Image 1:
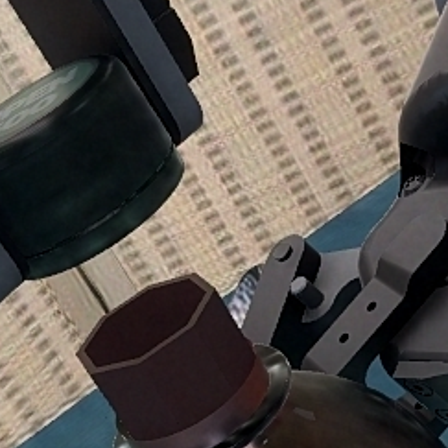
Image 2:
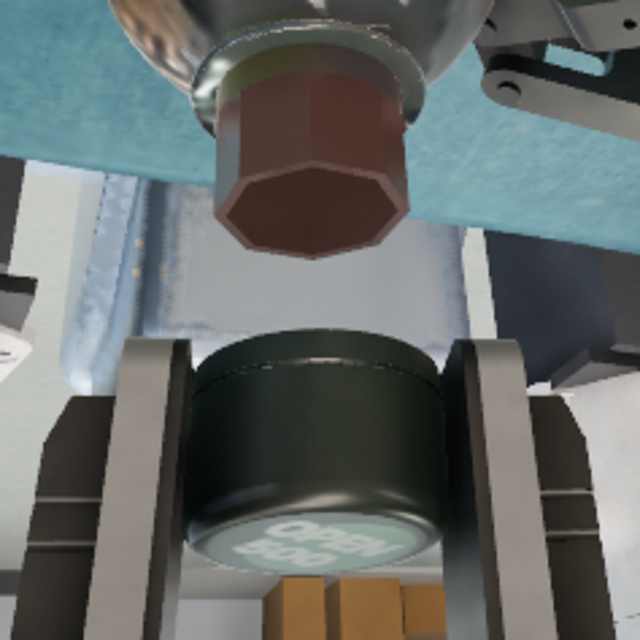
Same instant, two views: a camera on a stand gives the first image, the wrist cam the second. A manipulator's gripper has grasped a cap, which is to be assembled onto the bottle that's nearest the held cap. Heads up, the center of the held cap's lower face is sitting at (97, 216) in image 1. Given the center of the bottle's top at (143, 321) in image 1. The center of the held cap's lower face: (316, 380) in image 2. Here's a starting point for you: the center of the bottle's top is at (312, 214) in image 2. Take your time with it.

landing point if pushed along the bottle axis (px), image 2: (313, 234)
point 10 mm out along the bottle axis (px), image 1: (110, 270)
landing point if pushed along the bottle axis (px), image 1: (164, 323)
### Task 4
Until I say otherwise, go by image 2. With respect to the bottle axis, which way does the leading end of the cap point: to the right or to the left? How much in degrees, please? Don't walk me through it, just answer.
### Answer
right, 1 degree
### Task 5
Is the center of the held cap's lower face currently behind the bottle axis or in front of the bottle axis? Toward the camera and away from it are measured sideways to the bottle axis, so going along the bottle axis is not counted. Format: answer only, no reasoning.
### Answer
behind
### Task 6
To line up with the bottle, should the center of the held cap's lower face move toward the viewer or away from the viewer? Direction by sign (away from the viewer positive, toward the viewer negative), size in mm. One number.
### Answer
-5.3
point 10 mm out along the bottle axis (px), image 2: (313, 285)
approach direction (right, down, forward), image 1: [0.49, 0.80, 0.35]
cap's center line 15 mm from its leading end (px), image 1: (39, 131)
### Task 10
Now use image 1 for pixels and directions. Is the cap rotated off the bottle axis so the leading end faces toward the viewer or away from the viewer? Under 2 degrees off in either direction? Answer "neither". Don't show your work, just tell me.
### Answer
neither
